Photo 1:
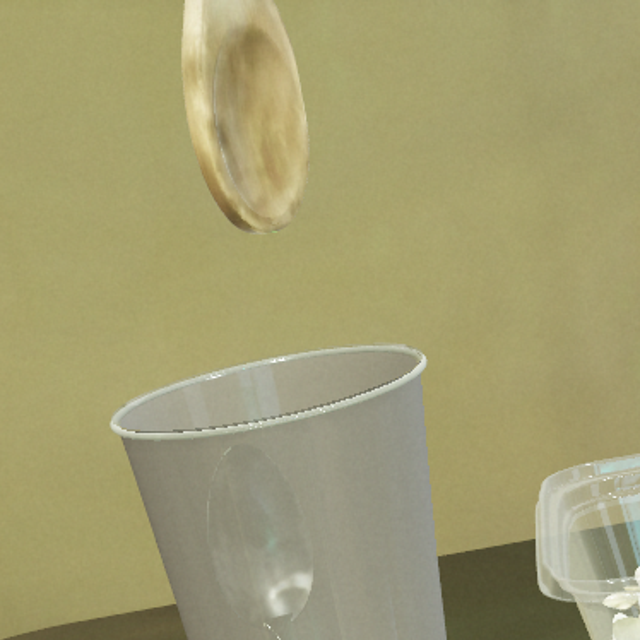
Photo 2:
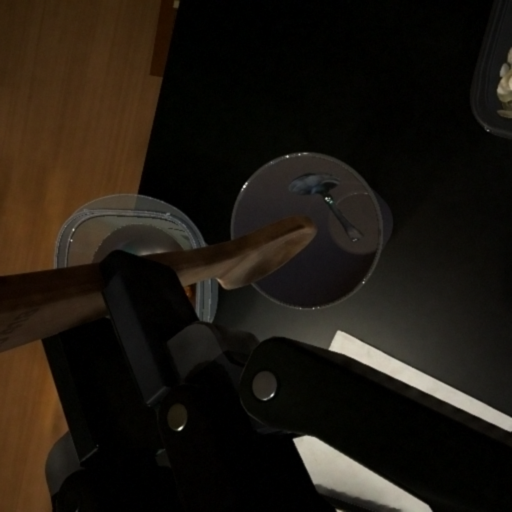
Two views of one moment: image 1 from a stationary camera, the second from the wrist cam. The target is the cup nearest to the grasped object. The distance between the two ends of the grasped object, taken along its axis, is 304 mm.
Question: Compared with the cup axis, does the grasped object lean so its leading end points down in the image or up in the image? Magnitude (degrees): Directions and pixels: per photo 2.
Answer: 0°
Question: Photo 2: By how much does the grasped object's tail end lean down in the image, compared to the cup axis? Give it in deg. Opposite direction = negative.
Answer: 0
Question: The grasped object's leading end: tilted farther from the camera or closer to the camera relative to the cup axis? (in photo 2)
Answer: Farther
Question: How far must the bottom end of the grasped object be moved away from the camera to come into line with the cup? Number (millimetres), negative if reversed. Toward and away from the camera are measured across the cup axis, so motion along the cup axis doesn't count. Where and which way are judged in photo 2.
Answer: 7.5
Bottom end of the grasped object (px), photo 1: [268, 232]
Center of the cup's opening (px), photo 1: [267, 386]
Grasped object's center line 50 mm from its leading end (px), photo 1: [244, 67]
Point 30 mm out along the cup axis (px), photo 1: [246, 291]
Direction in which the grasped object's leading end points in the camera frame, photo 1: [0.14, 0.97, 0.19]
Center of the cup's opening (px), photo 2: [302, 231]
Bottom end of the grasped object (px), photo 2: [292, 249]
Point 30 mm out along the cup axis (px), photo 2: [286, 234]
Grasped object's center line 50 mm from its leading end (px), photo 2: [264, 256]
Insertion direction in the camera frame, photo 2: [0.37, -0.09, 0.92]
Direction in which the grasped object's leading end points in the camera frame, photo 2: [0.31, -0.07, 0.95]
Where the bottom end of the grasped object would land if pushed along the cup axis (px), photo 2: [316, 243]
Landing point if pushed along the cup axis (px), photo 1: [300, 383]
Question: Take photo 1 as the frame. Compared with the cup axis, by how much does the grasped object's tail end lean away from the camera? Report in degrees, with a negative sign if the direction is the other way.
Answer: 1
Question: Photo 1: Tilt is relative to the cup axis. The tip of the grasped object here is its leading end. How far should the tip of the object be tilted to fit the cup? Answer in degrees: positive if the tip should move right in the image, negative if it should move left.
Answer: +3°
